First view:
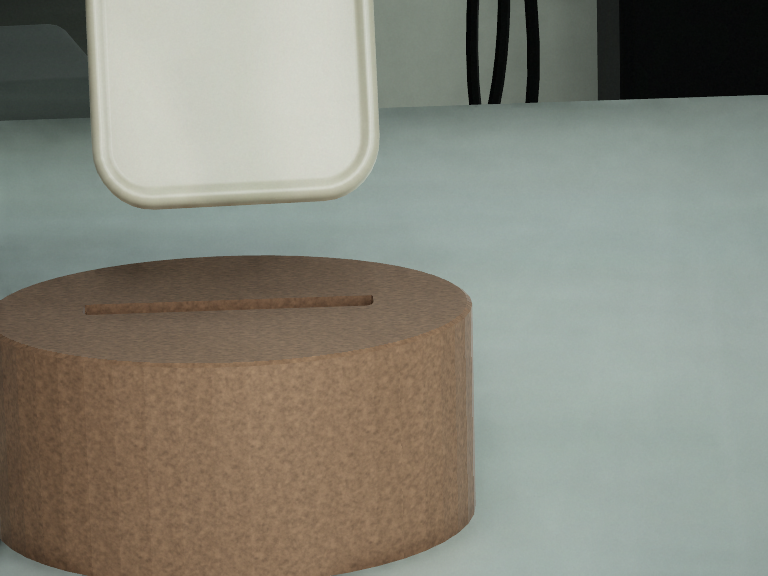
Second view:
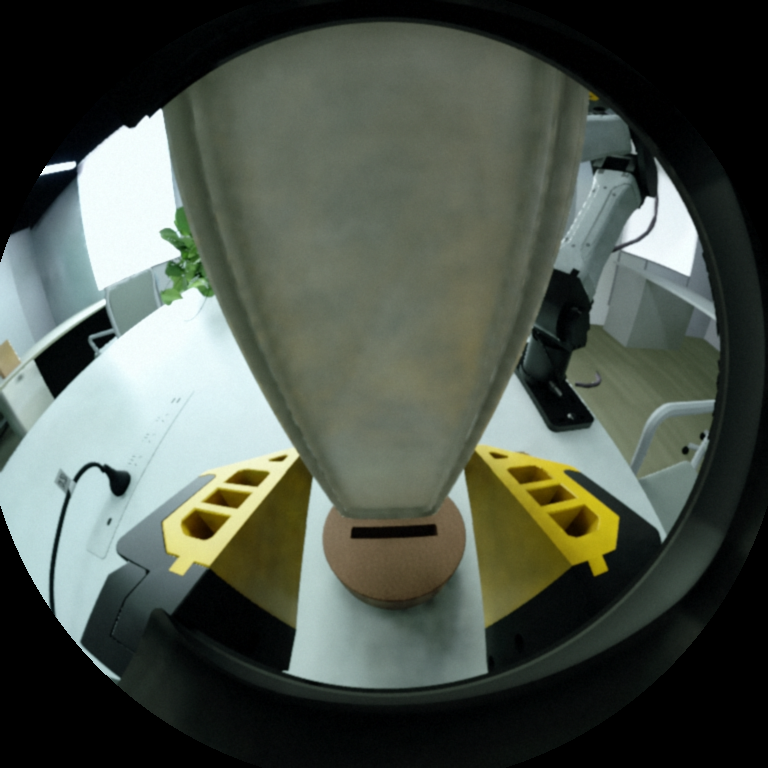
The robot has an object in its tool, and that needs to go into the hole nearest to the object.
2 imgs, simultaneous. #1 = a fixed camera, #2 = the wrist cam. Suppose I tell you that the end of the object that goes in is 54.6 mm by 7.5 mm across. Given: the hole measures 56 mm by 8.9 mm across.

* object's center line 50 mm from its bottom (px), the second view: [388, 487]
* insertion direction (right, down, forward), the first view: [0.02, 0.98, 0.22]

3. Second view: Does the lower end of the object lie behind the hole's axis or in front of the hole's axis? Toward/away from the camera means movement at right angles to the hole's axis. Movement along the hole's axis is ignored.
behind
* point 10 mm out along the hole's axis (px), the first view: [226, 254]
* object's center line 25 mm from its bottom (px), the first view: [232, 73]
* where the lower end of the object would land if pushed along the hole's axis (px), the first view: [241, 309]

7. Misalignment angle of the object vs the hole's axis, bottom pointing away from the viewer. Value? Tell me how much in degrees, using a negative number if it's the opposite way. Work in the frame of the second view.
14
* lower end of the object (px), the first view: [238, 205]
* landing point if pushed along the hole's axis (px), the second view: [390, 527]
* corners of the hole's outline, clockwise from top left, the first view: [84, 304], [372, 295], [374, 305], [82, 315]
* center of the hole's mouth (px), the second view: [394, 532]
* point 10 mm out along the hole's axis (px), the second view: [393, 526]
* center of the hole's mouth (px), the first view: [228, 305]

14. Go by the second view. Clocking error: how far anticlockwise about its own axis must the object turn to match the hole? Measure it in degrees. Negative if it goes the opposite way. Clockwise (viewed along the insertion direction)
0
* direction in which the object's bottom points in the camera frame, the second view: [0.02, 0.64, 0.76]
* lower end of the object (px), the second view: [389, 513]

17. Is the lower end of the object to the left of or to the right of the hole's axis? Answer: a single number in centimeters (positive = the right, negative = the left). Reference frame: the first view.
0.25

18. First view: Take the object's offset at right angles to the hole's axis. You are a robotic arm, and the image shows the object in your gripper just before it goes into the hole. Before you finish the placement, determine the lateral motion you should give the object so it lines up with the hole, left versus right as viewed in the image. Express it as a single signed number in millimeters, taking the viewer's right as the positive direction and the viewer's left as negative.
-2.5 mm
